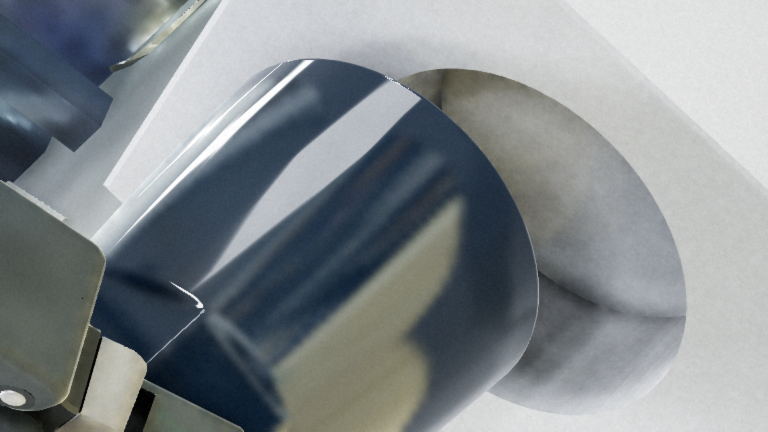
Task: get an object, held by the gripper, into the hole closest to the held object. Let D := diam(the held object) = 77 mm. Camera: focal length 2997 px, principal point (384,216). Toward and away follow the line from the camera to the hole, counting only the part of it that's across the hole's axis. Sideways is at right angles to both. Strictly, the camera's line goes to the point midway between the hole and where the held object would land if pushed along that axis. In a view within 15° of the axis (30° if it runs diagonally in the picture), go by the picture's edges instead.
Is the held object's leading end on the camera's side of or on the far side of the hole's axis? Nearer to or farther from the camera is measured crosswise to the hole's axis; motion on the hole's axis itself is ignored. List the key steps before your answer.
Leading end at (373,229), hole at (508,246)
Gap along the axis ≈ 11.8 mm
Pushed straight in, it lands at (406,199)
Its miss has a component of 42.1 px away from the camera
Scale that way ≈ 3.42 px/mm
Offset = 42.1 / 3.42 = 12.3 mm
So: far side
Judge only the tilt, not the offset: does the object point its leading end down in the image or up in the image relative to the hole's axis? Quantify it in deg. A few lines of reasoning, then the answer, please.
Leading end at (373,229)
50 mm back along its center line: (223,364)
If it were straight, that would be at (225,366)
The difference has a component of 2.4 px up in the image
At about 5.38 px/mm, that's 2.4 / 5.38 = 0.4 mm
Its rear end leans asin(0.4 / 50) = 0° that way
So: 0°
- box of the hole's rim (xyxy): [341, 69, 685, 415]
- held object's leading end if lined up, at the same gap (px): (476,277)
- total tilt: 1°
